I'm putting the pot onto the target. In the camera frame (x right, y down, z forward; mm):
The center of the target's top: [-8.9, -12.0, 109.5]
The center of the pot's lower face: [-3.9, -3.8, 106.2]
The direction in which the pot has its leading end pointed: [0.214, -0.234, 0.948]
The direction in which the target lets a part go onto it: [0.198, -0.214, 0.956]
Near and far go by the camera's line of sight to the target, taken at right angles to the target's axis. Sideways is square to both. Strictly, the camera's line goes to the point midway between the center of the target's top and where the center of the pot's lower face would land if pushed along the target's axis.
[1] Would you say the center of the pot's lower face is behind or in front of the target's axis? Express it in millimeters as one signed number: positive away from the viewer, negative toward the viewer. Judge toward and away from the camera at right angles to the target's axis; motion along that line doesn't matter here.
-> -1.4
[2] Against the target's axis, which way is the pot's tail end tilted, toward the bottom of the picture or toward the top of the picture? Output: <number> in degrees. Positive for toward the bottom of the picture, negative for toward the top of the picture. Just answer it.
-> 1
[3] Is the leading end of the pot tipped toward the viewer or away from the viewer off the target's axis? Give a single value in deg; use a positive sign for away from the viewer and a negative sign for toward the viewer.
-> -1
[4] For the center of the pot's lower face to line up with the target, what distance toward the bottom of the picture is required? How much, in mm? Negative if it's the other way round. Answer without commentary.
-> -9.2
